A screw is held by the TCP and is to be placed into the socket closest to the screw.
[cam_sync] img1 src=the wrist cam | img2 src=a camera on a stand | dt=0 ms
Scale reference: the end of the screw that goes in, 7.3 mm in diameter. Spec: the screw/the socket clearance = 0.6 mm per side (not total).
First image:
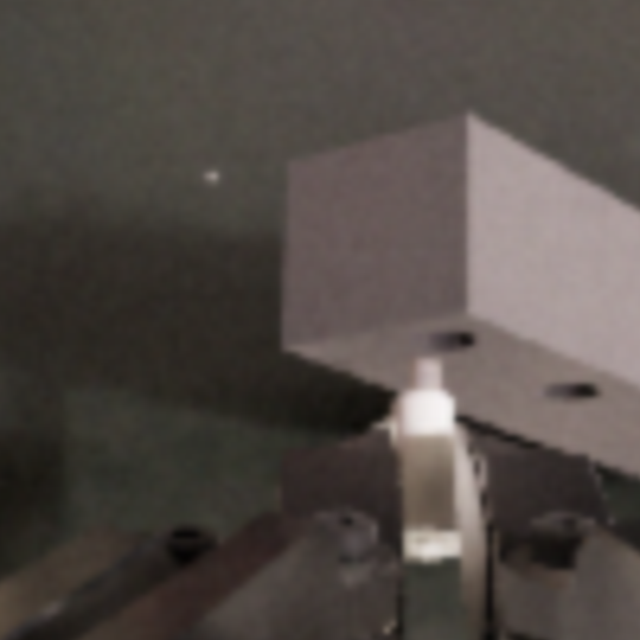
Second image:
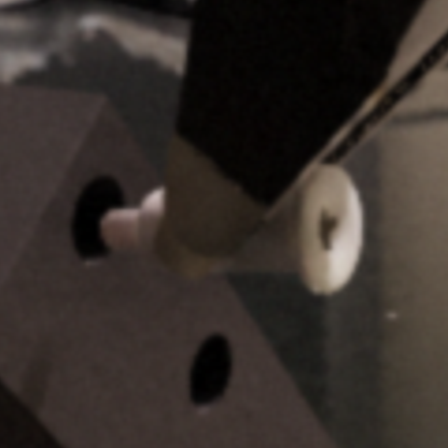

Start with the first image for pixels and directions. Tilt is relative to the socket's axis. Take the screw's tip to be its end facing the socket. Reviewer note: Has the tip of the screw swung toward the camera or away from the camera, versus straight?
The tip has swung 8° away from the camera.

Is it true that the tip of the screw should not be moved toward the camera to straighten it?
No

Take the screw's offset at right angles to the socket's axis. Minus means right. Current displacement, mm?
2 mm

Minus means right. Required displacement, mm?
-2 mm

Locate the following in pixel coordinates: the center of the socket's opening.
(441, 340)

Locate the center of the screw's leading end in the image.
(423, 361)

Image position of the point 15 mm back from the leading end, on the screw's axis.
(424, 477)

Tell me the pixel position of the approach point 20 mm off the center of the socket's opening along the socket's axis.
(440, 501)

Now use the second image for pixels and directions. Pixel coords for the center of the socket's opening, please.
(99, 219)

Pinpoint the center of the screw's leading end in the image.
(110, 229)

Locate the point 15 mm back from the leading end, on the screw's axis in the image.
(249, 229)

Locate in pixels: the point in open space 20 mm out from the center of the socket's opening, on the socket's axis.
(285, 248)

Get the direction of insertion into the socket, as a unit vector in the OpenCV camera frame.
[-0.91, -0.11, 0.40]

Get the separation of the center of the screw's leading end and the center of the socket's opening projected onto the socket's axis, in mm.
3

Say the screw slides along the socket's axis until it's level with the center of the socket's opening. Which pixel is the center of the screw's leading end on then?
(85, 226)

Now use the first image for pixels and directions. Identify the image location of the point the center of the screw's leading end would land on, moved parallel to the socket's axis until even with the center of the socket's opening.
(424, 340)
